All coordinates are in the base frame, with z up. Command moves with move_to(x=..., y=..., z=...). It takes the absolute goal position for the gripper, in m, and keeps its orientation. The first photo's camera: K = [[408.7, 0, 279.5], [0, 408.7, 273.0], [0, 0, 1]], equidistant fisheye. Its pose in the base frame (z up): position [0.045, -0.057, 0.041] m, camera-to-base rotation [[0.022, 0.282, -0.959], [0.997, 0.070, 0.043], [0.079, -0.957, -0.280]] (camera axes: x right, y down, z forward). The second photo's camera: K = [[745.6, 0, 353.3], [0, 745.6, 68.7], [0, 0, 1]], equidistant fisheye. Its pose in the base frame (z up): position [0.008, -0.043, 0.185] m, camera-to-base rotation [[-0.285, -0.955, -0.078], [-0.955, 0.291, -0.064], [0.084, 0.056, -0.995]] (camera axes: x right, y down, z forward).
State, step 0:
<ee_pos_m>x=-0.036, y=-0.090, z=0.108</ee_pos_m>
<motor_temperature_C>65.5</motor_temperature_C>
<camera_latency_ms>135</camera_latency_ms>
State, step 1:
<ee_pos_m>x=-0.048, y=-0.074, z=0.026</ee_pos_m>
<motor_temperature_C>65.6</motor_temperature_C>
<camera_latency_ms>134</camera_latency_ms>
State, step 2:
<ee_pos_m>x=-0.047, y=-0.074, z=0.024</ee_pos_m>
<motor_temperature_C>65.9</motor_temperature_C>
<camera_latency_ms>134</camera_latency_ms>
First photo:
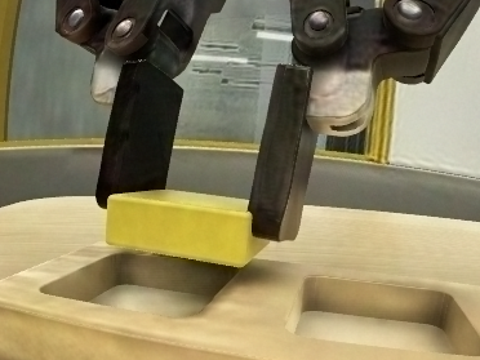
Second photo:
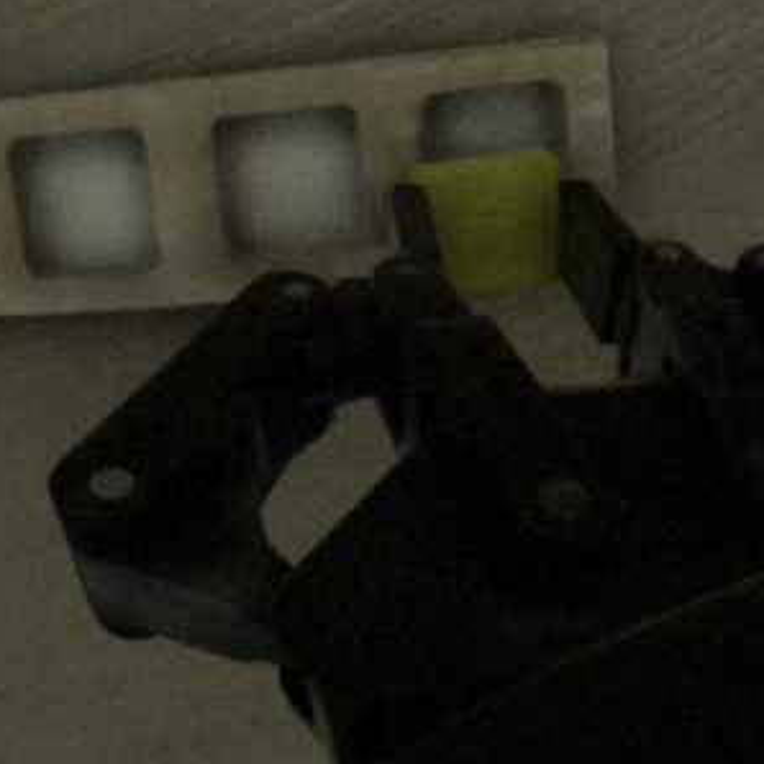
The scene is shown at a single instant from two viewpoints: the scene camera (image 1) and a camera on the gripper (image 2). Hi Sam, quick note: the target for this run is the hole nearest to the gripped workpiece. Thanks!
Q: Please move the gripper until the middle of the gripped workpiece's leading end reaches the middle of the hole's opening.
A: move_to(x=-0.037, y=-0.083, z=0.019)

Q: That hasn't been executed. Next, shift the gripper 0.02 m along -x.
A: move_to(x=-0.067, y=-0.074, z=0.024)
